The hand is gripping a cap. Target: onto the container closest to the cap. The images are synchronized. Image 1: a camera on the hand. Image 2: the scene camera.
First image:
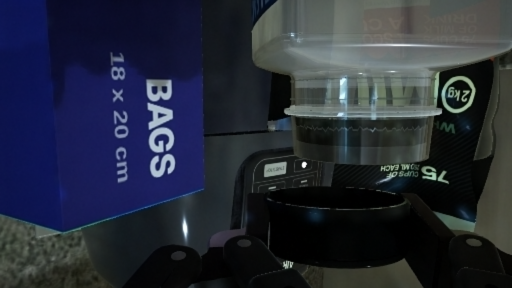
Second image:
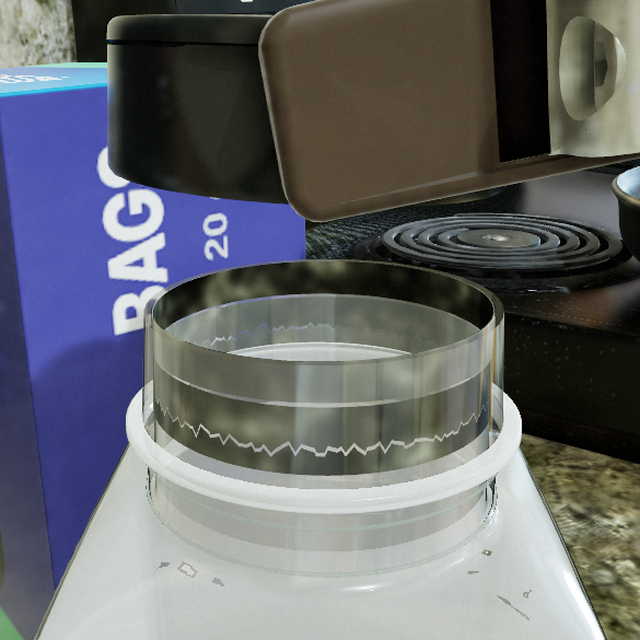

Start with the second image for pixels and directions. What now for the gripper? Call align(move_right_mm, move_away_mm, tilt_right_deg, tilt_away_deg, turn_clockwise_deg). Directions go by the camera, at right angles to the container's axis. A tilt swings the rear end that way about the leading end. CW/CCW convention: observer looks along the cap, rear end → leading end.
align(2.4, -8.8, -4, -1, 0)
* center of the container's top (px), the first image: (358, 154)
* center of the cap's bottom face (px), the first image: (333, 196)
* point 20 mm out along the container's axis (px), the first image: (357, 206)
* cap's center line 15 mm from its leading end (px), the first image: (333, 234)
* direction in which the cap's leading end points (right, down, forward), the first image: [0.01, -1.00, -0.04]
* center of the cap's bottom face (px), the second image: (302, 172)
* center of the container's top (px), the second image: (318, 302)
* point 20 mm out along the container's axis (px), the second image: (320, 153)
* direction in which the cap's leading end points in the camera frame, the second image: [-0.03, 0.93, 0.38]
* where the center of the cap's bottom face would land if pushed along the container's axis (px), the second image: (302, 285)
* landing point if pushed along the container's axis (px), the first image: (334, 153)
